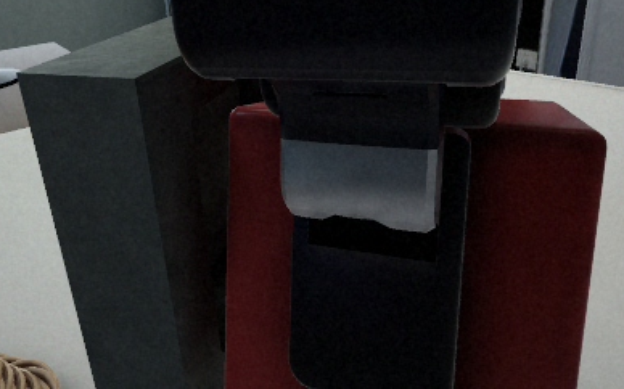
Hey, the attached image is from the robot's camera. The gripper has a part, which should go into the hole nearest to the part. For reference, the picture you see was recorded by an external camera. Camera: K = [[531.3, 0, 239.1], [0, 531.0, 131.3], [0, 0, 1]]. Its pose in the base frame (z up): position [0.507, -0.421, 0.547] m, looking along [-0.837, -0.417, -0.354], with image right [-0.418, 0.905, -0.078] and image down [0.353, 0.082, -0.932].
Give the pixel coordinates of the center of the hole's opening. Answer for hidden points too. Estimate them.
(261, 184)

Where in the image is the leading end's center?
(278, 219)

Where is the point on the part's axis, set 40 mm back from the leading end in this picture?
(498, 255)

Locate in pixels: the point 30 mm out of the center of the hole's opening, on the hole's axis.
(404, 203)

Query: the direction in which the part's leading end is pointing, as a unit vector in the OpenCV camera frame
[-0.90, -0.08, 0.42]

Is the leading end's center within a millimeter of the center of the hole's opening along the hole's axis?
no

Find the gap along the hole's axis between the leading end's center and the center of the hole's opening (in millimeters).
6.8 mm

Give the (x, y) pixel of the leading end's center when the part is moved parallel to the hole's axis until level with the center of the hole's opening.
(247, 214)

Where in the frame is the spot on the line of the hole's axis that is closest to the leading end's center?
(291, 188)

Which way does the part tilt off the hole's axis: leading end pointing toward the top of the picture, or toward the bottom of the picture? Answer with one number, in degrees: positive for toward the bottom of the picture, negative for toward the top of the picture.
0

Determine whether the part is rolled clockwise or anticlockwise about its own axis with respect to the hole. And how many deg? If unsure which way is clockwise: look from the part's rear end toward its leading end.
clockwise, 15 degrees

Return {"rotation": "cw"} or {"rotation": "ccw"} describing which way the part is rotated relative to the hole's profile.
{"rotation": "cw"}

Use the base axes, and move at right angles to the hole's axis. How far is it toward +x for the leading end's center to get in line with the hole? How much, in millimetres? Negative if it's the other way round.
-8.0

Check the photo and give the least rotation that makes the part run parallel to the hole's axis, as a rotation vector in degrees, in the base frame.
[0, 0, 0]

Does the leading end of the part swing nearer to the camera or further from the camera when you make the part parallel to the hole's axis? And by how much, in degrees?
0 degrees

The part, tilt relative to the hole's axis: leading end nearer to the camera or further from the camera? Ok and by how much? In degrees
0 degrees

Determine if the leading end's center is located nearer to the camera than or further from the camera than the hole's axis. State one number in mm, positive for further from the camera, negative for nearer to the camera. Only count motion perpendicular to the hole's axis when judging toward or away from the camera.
-5.4

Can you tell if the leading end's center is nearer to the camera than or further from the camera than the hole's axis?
nearer

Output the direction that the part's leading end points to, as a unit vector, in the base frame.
[0.00, -1.00, 0.00]

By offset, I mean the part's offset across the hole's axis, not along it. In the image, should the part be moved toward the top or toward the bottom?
Top

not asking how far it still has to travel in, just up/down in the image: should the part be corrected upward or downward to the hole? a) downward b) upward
b
